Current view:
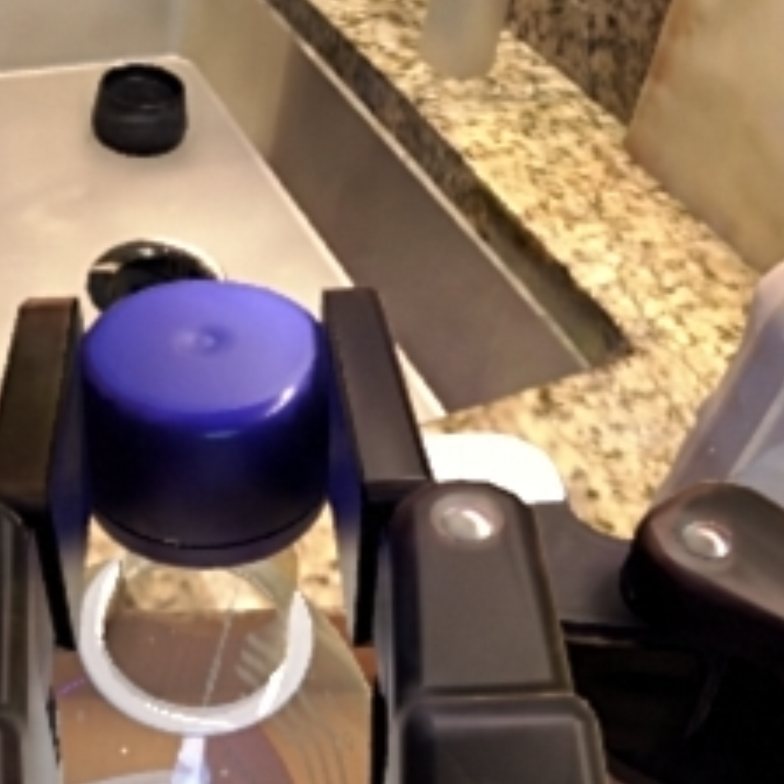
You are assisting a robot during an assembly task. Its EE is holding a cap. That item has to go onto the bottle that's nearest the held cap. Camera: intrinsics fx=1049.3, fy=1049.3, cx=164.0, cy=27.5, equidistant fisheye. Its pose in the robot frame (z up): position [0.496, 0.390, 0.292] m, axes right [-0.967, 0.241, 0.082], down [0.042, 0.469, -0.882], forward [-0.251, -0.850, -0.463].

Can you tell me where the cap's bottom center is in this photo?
(207, 484)

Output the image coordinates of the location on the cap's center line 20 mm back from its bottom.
(204, 353)

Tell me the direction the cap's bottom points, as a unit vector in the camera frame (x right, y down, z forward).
[0.04, 0.95, 0.32]

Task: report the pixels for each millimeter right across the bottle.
7.8

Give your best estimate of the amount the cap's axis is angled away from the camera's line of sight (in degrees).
46°

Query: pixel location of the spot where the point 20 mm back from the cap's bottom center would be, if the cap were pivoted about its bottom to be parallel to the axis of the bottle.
(228, 372)

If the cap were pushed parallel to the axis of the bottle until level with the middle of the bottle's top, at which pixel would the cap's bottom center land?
(195, 549)

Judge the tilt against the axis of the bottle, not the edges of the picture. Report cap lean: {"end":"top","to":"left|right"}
{"end":"top","to":"left"}

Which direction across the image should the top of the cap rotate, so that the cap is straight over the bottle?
Right

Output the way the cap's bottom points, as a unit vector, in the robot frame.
[-0.08, 0.18, -0.98]

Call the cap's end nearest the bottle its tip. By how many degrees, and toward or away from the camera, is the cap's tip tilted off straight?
8 degrees, toward the camera.

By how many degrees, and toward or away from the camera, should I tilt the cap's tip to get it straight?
8 degrees, away from the camera.

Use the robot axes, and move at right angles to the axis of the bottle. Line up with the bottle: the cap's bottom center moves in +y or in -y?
+y

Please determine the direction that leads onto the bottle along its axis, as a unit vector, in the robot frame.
[0.00, 0.00, -1.00]

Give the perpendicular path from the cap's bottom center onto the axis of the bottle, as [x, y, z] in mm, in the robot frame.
[-1.5, 2.3, 0.0]

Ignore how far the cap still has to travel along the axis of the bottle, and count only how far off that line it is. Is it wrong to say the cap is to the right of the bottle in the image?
Yes

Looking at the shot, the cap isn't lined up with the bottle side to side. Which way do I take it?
Right

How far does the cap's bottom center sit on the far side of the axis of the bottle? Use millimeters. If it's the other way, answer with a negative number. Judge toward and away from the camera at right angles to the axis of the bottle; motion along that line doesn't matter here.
1.5
